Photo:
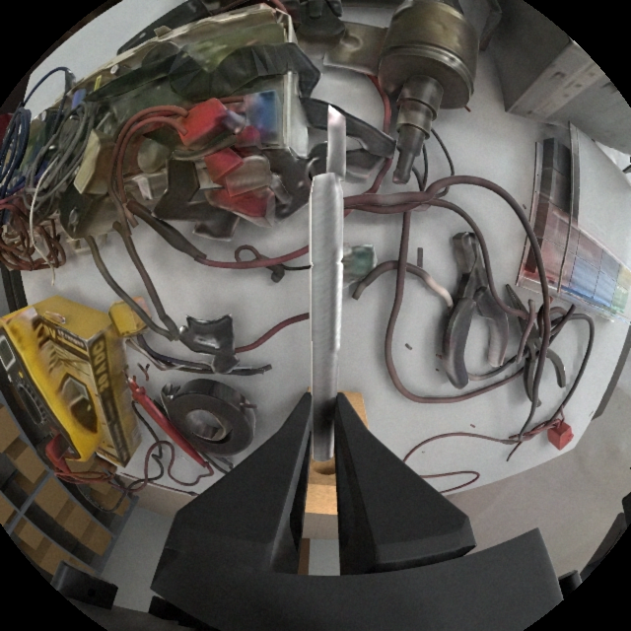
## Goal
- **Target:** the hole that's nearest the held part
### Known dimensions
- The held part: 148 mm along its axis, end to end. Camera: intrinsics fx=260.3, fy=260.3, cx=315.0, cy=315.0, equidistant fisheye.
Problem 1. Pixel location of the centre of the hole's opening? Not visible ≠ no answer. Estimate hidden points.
(325, 467)

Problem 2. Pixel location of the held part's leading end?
(321, 459)

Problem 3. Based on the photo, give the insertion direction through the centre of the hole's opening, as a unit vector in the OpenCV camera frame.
[-0.15, 0.93, 0.35]

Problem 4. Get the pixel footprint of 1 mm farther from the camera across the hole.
1.4

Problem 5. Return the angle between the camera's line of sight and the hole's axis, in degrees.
37

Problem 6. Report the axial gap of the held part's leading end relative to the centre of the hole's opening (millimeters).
6.5

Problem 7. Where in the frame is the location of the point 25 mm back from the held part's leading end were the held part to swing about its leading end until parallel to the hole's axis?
(330, 426)

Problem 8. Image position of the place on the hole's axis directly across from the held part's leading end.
(327, 460)

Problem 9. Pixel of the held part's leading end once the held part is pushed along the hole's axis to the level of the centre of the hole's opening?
(319, 466)

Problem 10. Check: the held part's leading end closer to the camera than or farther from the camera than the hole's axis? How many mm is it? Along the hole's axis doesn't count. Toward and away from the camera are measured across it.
0.0 mm

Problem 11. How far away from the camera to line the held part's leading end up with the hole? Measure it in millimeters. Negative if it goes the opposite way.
0.0

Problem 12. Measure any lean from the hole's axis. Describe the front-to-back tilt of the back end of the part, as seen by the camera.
Leaning toward the camera

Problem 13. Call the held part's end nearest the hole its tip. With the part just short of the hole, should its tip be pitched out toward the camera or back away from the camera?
Out toward the camera

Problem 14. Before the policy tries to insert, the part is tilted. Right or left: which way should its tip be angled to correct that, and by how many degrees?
Left, 7 degrees

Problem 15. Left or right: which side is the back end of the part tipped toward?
Left
